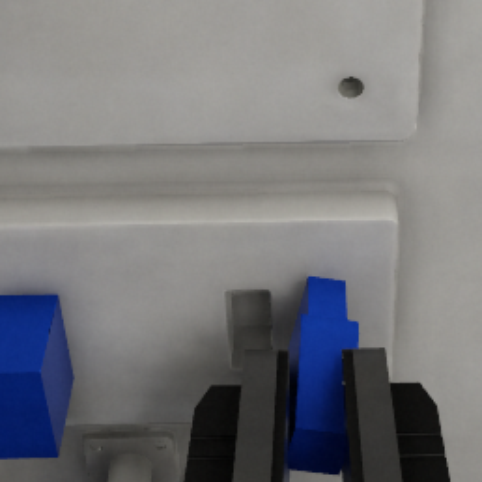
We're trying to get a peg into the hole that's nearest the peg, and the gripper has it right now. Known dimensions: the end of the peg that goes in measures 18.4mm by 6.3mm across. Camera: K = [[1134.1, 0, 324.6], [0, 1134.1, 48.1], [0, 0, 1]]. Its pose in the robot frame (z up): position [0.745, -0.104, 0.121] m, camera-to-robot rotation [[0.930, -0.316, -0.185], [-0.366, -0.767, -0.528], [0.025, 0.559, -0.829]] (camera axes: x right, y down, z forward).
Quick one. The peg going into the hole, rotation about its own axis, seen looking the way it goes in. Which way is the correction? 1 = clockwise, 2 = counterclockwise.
2
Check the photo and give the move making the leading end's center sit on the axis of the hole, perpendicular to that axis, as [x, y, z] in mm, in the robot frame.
[-12.4, -0.6, 0.0]
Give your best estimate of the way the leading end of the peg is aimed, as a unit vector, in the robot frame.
[0.01, -0.01, -1.00]
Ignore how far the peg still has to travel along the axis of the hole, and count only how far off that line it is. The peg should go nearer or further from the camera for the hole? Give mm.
Further, 5 mm.
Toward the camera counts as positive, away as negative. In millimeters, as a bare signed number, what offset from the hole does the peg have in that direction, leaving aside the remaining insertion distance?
5
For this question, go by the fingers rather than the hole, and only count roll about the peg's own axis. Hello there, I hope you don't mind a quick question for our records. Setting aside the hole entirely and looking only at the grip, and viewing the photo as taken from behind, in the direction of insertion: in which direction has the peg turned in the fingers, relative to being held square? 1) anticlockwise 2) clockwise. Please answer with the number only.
2
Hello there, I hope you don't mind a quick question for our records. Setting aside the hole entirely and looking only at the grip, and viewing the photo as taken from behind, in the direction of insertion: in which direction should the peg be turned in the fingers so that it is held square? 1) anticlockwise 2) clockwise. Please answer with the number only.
1
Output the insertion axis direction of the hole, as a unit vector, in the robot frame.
[0.00, 0.00, -1.00]
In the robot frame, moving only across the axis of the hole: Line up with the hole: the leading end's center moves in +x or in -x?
-x
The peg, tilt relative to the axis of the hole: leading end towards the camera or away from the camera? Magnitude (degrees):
0.4° away
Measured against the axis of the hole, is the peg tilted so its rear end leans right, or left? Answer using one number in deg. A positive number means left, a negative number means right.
0.5
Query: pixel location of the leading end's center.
(315, 317)
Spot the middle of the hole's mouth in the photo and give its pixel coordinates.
(249, 331)
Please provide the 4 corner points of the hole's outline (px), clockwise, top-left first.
(224, 291), (269, 290), (273, 368), (230, 369)
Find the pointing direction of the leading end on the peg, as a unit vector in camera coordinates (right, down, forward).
[-0.02, -0.55, 0.83]
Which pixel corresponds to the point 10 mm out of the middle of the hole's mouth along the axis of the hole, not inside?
(247, 377)
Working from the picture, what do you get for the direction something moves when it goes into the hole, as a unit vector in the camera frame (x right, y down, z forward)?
[-0.03, -0.56, 0.83]
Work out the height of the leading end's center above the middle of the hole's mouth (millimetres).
2
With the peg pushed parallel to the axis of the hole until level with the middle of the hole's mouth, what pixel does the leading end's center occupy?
(315, 309)
